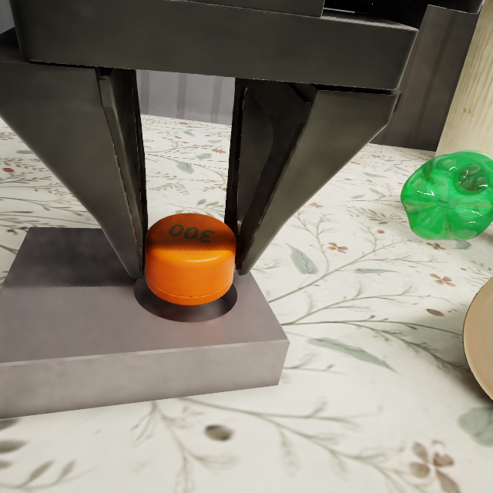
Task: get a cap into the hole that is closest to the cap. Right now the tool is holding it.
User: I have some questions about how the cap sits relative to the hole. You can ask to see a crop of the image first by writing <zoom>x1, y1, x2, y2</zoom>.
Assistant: <zoom>70, 210, 260, 400</zoom>
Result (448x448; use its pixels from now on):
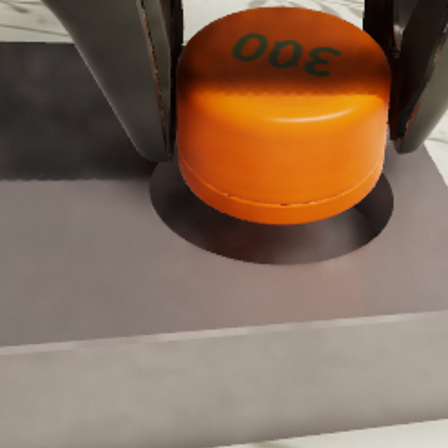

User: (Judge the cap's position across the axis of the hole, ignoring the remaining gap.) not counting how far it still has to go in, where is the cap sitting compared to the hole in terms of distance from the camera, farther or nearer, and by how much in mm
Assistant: farther, 1.9 mm

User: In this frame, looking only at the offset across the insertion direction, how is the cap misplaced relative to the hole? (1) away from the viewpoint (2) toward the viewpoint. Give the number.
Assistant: 1

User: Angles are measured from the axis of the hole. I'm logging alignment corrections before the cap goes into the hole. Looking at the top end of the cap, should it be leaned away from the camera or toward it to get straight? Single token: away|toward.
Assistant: away

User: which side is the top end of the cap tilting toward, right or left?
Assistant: left

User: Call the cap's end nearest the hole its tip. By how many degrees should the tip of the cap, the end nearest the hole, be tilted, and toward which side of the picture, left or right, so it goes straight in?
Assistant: 3° to the left

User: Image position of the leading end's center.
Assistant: (282, 153)

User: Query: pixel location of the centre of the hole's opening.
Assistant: (274, 187)

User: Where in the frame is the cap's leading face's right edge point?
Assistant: (383, 158)

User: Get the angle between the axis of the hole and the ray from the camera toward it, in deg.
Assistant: 56°

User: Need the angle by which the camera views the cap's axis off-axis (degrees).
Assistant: 49°

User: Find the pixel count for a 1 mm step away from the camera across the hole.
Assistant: 3.8

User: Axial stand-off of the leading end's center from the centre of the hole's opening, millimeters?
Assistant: 5.0 mm

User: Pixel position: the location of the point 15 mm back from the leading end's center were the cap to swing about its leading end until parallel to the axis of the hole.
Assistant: (292, 63)

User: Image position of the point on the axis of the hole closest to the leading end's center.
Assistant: (278, 159)

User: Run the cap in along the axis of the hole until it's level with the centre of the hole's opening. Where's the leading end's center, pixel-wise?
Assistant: (279, 180)
